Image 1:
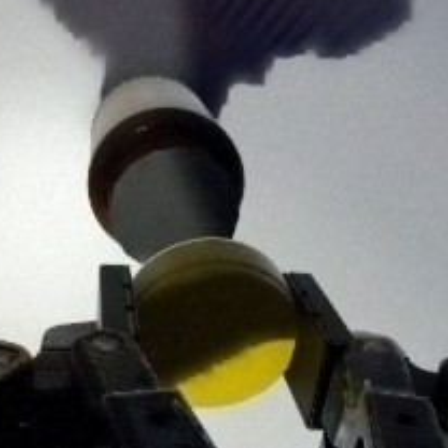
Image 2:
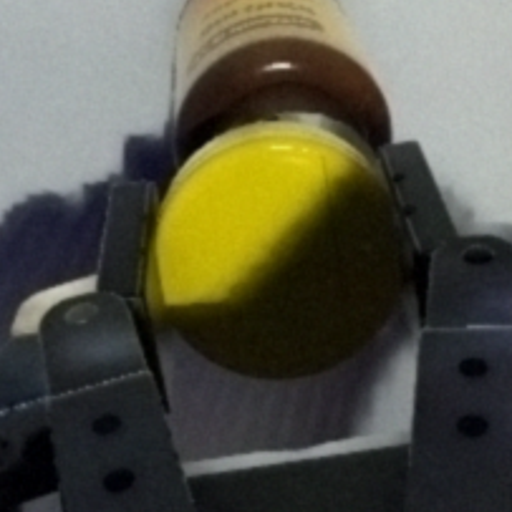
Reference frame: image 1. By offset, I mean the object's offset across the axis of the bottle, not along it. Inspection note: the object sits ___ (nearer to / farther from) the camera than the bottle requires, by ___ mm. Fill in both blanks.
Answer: Farther from, 12.4 mm
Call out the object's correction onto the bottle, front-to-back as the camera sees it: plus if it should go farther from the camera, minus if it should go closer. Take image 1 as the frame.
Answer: -12.4 mm
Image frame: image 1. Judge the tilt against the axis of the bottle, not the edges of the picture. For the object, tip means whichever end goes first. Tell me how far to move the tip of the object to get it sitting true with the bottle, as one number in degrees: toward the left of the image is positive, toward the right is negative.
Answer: 3°
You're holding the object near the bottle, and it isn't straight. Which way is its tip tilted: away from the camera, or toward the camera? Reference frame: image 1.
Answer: toward
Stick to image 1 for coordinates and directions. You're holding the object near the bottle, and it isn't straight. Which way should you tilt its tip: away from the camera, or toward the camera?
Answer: away
